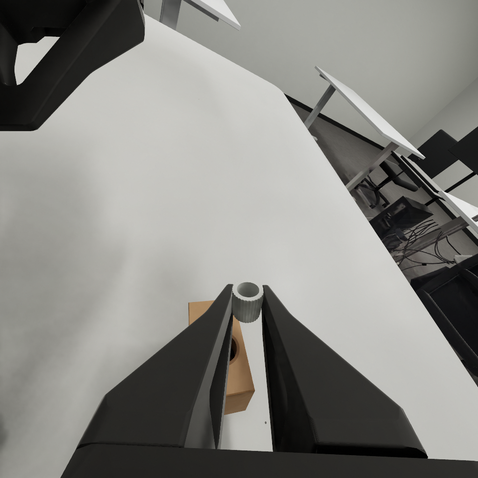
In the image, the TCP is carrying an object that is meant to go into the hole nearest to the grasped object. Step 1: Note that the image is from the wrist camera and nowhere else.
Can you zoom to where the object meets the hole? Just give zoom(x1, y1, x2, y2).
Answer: zoom(190, 260, 310, 380)
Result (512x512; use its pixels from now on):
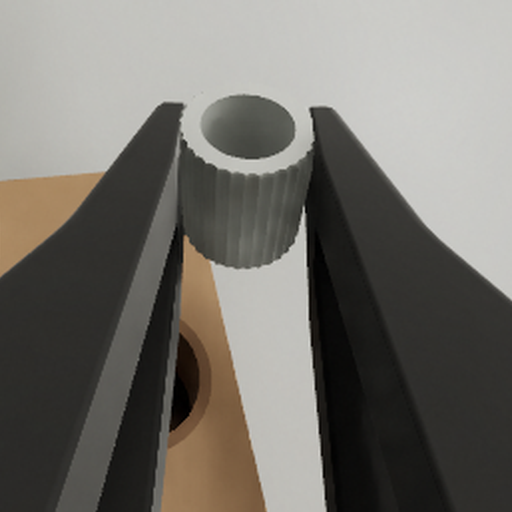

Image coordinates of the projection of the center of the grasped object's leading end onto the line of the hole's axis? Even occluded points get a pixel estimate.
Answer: (156, 273)

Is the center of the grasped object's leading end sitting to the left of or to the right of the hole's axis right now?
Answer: Right

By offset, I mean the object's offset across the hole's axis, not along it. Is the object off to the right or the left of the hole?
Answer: It's off to the right.

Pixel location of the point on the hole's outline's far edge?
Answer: (152, 317)

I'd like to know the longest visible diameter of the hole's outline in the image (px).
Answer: 127

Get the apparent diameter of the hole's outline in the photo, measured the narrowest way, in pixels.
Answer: 125

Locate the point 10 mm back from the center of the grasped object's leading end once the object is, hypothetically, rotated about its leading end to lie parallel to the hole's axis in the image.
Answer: (253, 176)

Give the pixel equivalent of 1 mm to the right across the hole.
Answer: 7.6

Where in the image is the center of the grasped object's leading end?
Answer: (239, 226)

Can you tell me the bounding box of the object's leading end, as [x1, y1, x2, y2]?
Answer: [181, 183, 297, 274]

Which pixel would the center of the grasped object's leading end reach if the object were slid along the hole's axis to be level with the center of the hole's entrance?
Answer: (212, 327)

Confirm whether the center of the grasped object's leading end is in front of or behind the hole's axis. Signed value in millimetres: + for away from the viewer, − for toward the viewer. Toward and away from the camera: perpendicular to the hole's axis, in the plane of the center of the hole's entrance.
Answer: 9

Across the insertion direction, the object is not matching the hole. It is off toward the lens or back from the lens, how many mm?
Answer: Back from the lens, 9 mm.

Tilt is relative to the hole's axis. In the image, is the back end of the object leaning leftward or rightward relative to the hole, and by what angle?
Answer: Leftward, 7.0°

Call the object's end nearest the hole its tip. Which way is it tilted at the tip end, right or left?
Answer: right

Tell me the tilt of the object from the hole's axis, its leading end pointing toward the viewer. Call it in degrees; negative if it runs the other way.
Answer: 7.7

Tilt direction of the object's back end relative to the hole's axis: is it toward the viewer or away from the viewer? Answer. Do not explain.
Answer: Away

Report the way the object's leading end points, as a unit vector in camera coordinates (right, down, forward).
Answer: [-0.04, 0.88, 0.47]

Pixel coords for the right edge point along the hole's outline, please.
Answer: (198, 391)

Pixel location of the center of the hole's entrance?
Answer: (137, 375)

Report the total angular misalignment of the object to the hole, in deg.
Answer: 10.4
